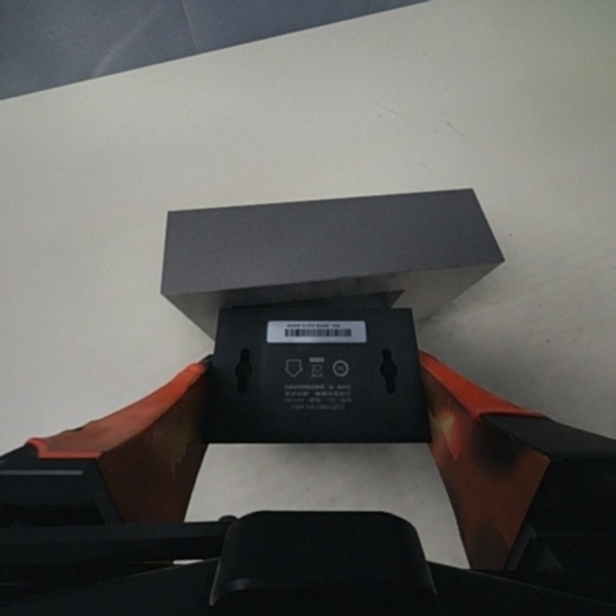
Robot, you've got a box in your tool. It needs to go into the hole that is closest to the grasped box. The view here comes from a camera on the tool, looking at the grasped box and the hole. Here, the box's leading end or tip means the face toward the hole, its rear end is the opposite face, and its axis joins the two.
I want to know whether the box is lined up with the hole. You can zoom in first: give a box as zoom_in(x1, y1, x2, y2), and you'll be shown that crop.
zoom_in(190, 190, 500, 500)
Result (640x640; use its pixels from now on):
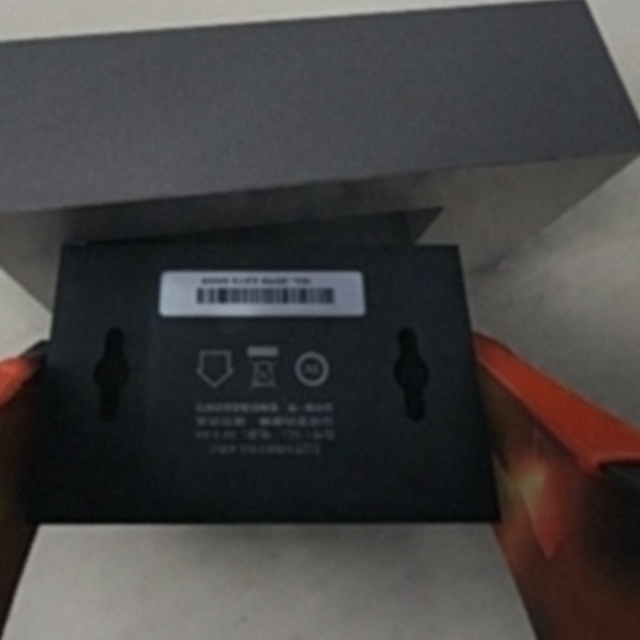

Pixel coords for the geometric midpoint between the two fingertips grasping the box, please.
x=261, y=367

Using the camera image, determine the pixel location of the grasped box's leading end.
x=258, y=263

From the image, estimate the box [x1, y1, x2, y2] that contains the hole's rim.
[59, 206, 445, 280]

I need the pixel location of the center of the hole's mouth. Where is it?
x=254, y=245

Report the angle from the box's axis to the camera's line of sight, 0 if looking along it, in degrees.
69.9

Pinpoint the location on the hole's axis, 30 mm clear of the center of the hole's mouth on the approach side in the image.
x=272, y=376

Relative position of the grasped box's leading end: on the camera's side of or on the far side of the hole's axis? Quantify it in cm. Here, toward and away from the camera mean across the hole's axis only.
0.2 cm to the camera's side

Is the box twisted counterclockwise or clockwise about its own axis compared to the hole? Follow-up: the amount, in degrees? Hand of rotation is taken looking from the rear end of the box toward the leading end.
0.8° counterclockwise

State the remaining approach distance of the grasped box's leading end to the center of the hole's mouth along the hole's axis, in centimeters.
0.5 cm

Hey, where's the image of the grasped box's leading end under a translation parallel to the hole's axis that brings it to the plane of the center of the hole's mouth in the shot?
x=256, y=243

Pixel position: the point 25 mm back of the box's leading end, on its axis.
x=260, y=376

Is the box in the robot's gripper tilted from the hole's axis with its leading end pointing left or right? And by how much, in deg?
6.7° right

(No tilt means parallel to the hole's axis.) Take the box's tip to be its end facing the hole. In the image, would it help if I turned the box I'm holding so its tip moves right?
No

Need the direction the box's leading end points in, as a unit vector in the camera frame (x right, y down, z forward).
[0.00, -0.93, 0.38]
